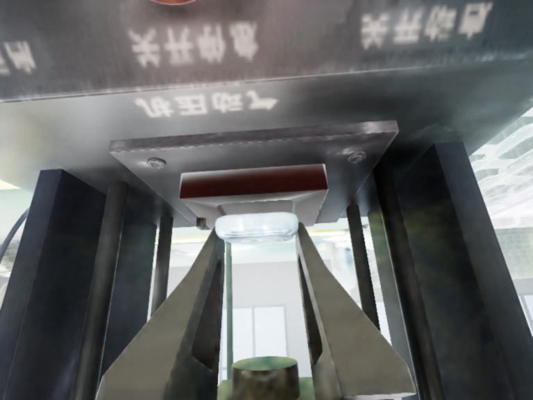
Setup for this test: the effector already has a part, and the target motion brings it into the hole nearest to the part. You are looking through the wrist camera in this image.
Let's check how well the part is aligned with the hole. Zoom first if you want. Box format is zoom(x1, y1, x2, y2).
zoom(100, 10, 380, 290)
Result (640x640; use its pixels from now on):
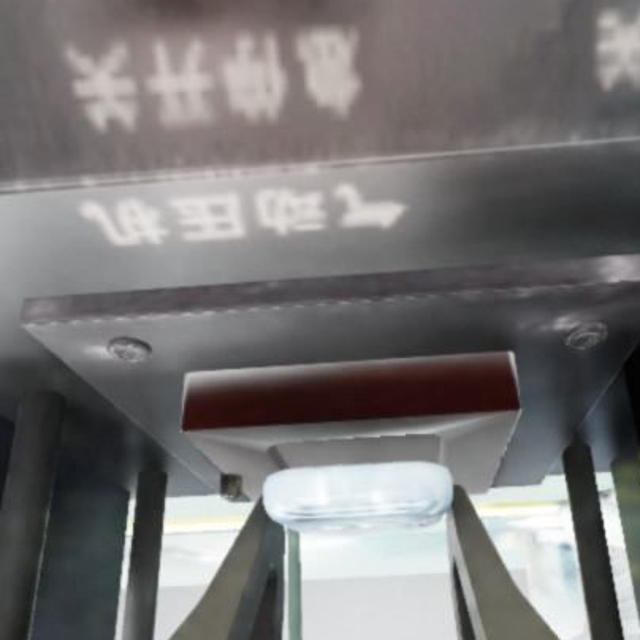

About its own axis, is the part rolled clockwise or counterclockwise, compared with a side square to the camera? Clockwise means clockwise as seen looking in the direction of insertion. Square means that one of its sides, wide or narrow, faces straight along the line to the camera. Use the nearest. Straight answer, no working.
Counterclockwise

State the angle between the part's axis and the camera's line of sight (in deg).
81°

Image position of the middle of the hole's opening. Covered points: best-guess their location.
(362, 469)

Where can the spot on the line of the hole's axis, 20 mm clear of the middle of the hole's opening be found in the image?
(365, 538)

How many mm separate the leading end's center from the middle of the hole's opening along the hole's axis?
13.5 mm

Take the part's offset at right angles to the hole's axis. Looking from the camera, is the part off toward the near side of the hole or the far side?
Near side

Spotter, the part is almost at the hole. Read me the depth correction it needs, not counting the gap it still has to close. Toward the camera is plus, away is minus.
-33.6 mm

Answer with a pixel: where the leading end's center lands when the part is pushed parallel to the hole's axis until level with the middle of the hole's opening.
(359, 426)

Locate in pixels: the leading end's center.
(361, 481)

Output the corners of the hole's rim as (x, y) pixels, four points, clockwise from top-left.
(258, 443), (450, 432), (442, 488), (297, 496)

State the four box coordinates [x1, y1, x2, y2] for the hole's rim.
[258, 432, 450, 496]

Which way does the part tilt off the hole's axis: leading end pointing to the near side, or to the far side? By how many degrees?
Near side, 7°

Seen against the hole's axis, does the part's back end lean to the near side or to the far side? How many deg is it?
Far side, 7°

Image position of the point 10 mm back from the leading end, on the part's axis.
(363, 525)

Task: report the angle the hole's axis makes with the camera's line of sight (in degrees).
72°
